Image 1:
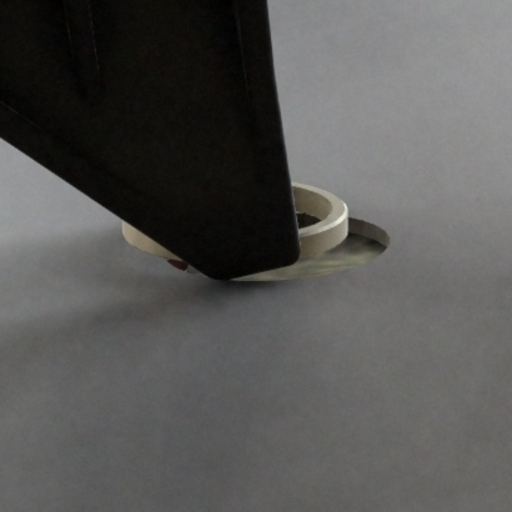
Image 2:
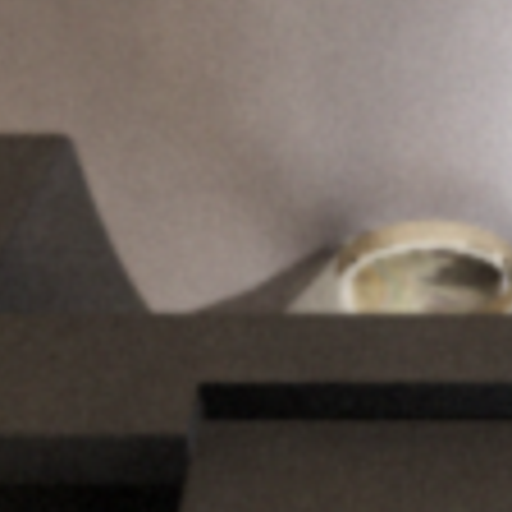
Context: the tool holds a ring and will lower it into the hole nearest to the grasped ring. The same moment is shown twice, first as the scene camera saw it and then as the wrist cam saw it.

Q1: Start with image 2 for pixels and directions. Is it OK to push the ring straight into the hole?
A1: Not yet. Tilt the ring's tail end 3° toward the camera, pivoting on its leading end. Shift the ring 0.33 cm left and 0.50 cm away from the camera. Then guide it straight in.
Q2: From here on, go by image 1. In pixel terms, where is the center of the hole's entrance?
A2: (276, 246)
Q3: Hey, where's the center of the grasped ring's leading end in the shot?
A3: (235, 232)
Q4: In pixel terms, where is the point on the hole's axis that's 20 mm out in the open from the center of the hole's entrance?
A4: (267, 103)
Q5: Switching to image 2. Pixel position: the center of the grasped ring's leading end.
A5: (430, 275)
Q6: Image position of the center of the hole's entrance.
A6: (409, 284)
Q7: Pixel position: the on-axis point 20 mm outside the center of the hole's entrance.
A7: (407, 416)
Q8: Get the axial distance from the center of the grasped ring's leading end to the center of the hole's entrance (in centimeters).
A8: 0.16 cm
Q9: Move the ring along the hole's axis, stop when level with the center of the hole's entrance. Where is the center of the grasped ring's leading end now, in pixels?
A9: (430, 265)
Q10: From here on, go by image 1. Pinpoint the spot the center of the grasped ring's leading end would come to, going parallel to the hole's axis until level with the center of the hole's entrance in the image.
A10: (236, 243)
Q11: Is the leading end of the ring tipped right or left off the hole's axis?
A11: left
